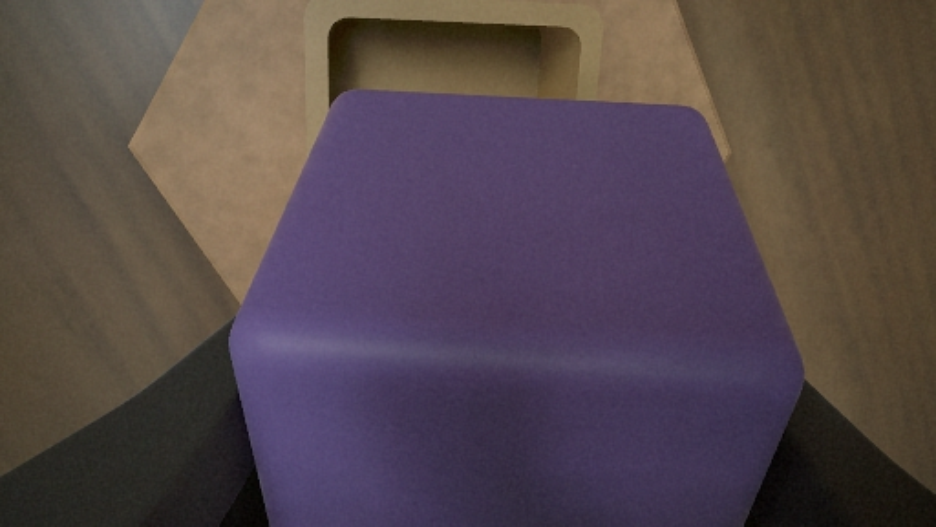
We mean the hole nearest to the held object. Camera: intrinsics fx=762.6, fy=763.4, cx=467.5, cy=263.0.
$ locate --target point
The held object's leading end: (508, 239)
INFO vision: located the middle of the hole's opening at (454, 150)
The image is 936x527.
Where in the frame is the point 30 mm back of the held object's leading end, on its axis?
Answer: (502, 423)

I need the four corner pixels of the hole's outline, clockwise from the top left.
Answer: (327, 16), (583, 27), (560, 264), (330, 269)

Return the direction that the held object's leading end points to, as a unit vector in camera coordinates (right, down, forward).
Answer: [0.06, -0.61, 0.79]

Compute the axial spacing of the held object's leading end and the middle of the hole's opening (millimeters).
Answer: 42.4 mm

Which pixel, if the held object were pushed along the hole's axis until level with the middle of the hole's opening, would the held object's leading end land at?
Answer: (451, 167)

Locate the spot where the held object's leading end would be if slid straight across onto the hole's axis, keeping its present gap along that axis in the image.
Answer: (512, 217)

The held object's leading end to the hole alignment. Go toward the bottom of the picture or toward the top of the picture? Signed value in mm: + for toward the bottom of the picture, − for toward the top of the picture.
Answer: -3.0

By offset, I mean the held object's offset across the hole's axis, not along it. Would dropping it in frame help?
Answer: No

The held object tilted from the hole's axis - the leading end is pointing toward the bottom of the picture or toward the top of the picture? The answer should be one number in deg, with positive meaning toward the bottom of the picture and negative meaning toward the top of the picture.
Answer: -18

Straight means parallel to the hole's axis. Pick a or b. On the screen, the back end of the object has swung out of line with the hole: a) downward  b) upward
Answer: a

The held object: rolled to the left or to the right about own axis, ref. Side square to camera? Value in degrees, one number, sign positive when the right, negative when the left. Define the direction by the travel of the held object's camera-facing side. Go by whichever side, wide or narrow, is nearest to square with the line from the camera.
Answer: 2

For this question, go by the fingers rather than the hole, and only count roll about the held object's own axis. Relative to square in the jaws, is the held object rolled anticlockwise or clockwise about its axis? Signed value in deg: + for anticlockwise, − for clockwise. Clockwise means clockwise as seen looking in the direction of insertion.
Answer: 2

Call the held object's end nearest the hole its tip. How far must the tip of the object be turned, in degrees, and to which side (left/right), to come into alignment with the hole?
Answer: 14 degrees, left

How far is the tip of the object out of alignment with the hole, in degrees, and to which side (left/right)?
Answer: 14 degrees, right

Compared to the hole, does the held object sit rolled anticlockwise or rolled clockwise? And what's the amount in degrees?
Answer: anticlockwise, 2°
